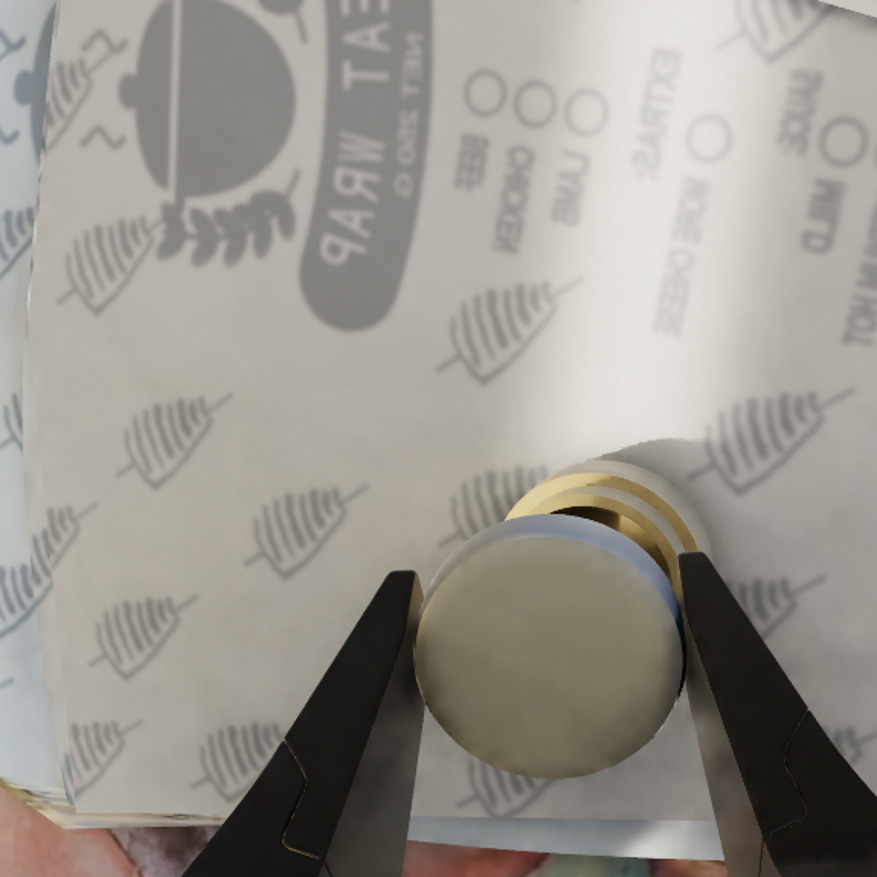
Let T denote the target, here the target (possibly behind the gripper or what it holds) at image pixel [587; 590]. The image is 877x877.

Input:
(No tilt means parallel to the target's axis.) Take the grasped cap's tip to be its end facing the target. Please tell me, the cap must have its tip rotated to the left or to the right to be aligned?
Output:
To the right.

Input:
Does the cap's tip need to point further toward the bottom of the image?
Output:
Yes

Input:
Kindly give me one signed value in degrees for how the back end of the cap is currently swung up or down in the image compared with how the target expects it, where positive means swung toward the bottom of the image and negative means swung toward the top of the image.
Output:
+6°
